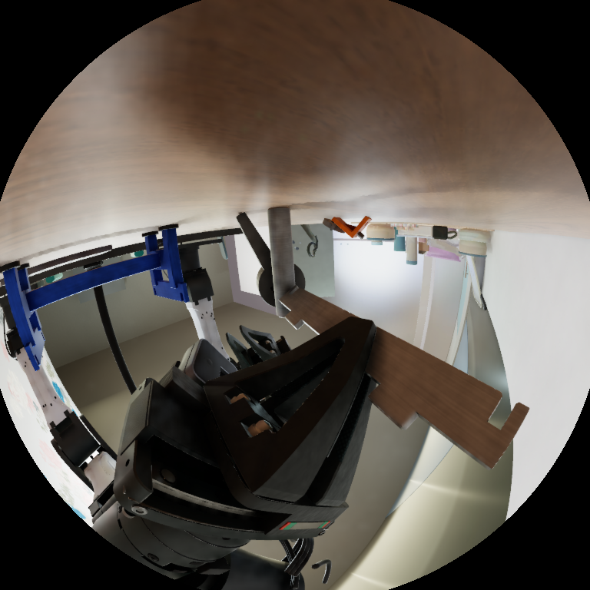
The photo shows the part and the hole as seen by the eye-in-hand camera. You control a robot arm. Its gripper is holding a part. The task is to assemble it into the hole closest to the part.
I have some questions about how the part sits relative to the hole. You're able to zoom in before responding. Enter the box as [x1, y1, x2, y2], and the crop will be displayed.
[250, 240, 350, 340]
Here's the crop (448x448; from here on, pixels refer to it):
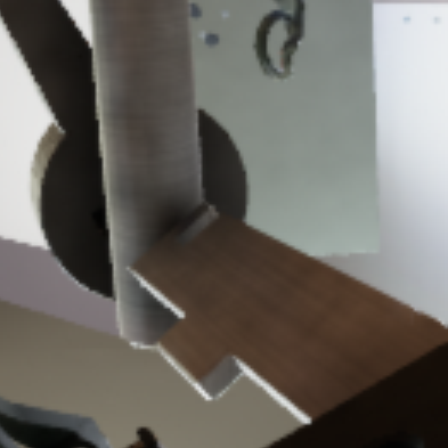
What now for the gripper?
Swing the part's rear end 5 deg left and 3 deg toward the bottom of the picture, pivoting on its leading end. Turn it 7 deg clockwise, as seen from its rear end. Move the part 2 mm toward the top of the picture. Then push it straight in.
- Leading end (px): (173, 243)
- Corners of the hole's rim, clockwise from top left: (90, 214), (182, 156), (201, 191), (111, 248)
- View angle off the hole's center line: 18 deg
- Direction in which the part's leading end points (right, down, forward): [-0.36, -0.22, 0.91]
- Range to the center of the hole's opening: 21.5 cm
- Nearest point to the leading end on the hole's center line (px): (177, 234)
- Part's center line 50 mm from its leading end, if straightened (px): (254, 332)
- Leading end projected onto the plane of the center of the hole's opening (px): (143, 210)
